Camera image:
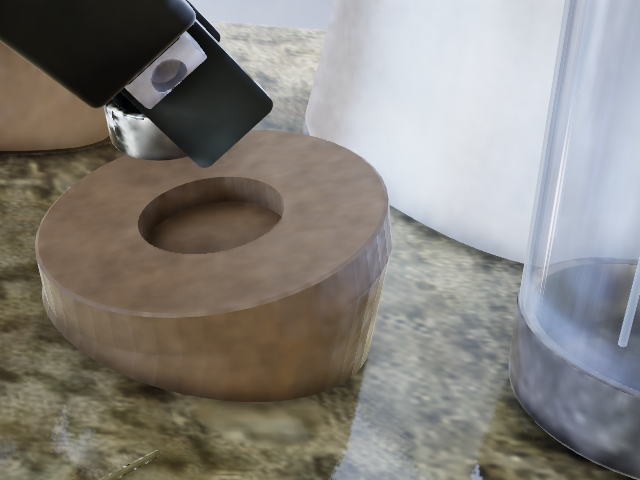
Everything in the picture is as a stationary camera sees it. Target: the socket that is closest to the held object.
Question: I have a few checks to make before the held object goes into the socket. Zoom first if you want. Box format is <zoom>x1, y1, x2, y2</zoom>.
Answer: <zoom>10, 0, 380, 370</zoom>
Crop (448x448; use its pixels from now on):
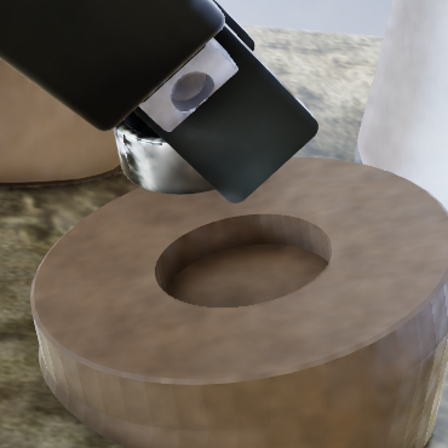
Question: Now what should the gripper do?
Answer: Swing the held object's back end 6 degrees further from the camera, pivoting on its leading end. Move the held object 5.4 mm to the right and 15.4 mm nearer to the camera. Then push it straight in.
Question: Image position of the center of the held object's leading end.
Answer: (195, 152)
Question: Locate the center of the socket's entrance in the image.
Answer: (243, 259)
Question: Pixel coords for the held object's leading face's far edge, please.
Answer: (188, 113)
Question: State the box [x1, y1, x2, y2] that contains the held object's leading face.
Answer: [120, 111, 269, 195]
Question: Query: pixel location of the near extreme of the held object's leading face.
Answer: (201, 193)
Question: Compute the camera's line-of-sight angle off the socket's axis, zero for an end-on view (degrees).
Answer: 60
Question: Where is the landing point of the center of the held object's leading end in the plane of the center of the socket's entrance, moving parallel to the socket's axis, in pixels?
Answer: (208, 224)
